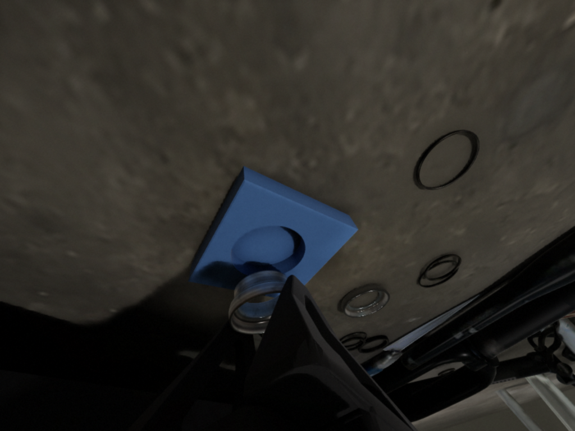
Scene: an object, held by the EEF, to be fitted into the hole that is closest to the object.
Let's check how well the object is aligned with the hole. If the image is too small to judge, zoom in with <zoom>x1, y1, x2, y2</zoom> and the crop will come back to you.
<zoom>180, 200, 350, 370</zoom>
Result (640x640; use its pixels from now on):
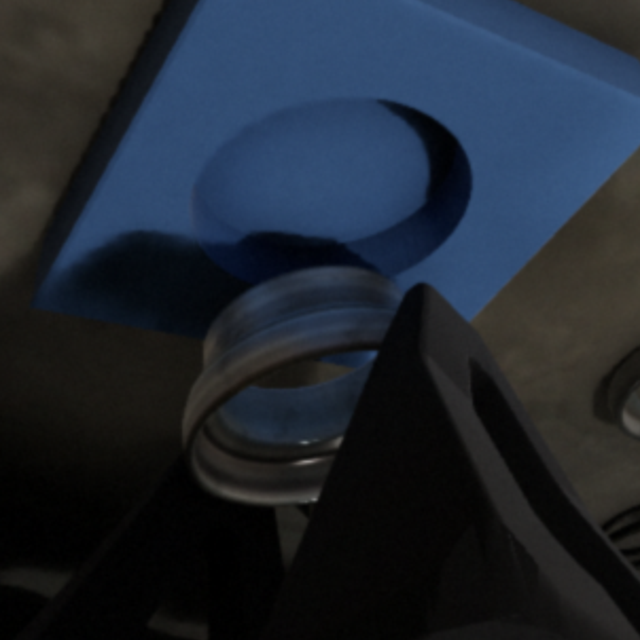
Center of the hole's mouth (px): (334, 204)
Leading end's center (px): (308, 332)
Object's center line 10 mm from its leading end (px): (320, 387)
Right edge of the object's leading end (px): (408, 308)
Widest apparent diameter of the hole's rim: 285 px
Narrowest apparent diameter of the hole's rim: 192 px
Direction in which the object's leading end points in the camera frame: [-0.26, -0.59, 0.76]
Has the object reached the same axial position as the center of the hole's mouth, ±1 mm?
No
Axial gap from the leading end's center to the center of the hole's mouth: 9 mm
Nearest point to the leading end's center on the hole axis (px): (341, 249)
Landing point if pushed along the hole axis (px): (304, 288)
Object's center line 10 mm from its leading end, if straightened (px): (314, 388)
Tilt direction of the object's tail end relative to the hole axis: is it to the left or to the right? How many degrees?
5° right
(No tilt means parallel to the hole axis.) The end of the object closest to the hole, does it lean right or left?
It leans left.
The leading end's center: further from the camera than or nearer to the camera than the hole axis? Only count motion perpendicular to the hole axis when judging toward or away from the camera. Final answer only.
Further
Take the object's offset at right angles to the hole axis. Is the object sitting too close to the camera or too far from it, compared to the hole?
Too far
